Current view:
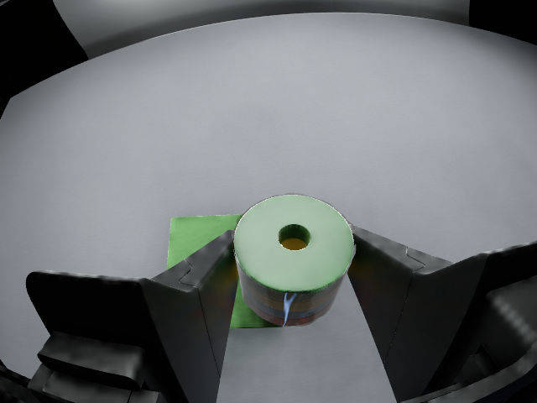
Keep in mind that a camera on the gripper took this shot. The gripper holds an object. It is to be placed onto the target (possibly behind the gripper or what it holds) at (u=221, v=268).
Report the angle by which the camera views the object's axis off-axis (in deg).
28°

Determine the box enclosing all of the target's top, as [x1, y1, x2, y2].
[163, 210, 286, 326]

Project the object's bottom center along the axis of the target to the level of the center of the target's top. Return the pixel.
(288, 285)

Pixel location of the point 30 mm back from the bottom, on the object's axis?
(293, 241)

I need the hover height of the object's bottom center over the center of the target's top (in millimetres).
13.9 mm

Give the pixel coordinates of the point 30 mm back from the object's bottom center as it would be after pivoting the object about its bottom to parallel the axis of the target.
(292, 266)

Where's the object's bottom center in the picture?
(289, 280)

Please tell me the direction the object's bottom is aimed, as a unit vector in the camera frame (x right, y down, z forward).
[0.02, 0.70, 0.72]

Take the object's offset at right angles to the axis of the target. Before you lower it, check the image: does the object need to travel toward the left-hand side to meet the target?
Yes

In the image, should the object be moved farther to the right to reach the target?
No

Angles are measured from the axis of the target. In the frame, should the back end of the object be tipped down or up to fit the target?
down

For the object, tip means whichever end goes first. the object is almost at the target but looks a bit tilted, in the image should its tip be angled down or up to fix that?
its tip should be angled up.

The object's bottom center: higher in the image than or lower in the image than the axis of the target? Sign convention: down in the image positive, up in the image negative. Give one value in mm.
8.3

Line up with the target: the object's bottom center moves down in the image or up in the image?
Up

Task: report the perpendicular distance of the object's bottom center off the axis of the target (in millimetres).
34.7 mm
